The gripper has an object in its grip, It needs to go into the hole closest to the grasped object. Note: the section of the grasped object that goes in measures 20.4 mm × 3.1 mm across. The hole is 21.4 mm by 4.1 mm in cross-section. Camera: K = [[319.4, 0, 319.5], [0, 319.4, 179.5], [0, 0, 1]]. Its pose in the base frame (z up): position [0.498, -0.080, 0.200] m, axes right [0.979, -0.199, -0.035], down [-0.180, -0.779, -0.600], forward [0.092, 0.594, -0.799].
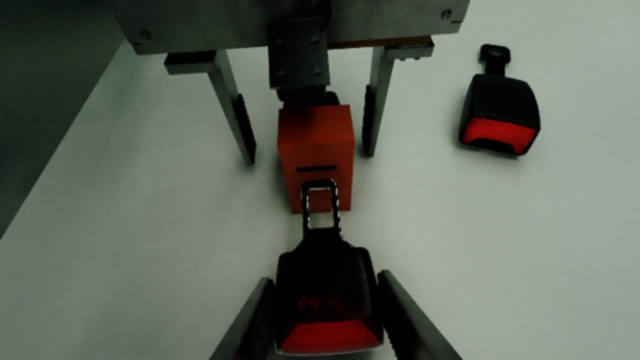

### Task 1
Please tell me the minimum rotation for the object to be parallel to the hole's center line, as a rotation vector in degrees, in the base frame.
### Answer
[-12, 2, -1]
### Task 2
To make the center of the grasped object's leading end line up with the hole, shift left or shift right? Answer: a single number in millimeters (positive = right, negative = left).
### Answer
-1
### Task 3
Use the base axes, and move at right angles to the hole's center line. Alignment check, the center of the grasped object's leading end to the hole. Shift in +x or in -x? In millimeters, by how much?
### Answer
-x, 1 mm
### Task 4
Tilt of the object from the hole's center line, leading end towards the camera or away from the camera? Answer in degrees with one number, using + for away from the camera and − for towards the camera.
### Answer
-13
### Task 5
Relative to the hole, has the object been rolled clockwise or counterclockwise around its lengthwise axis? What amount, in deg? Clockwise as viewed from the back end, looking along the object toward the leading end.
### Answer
Clockwise, 1°
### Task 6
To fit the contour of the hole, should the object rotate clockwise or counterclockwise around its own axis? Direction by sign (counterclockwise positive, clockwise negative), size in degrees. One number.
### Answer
1
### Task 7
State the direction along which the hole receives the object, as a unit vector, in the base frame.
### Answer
[0.15, 0.99, 0.00]
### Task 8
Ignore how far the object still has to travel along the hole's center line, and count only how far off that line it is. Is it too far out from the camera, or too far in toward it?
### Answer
Too far out from the camera, 2 mm.
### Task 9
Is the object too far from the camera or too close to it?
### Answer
Too far from the camera, by 2 mm.
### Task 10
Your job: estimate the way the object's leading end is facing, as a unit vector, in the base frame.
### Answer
[0.14, 0.97, 0.22]
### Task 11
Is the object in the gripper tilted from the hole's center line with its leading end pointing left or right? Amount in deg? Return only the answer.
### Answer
Left, 1°
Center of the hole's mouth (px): (316, 168)
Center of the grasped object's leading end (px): (318, 180)
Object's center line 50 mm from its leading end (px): (324, 269)
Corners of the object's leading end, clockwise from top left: (302, 180), (334, 178), (334, 180), (302, 182)
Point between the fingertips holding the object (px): (326, 296)
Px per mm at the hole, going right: 1.7
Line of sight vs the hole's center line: 51°
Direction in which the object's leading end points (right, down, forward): [-0.06, -0.91, 0.41]
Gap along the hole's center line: 7 mm
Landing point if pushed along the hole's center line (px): (318, 170)
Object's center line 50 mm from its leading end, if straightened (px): (323, 263)
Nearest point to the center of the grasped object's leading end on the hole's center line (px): (317, 178)
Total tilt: 13°
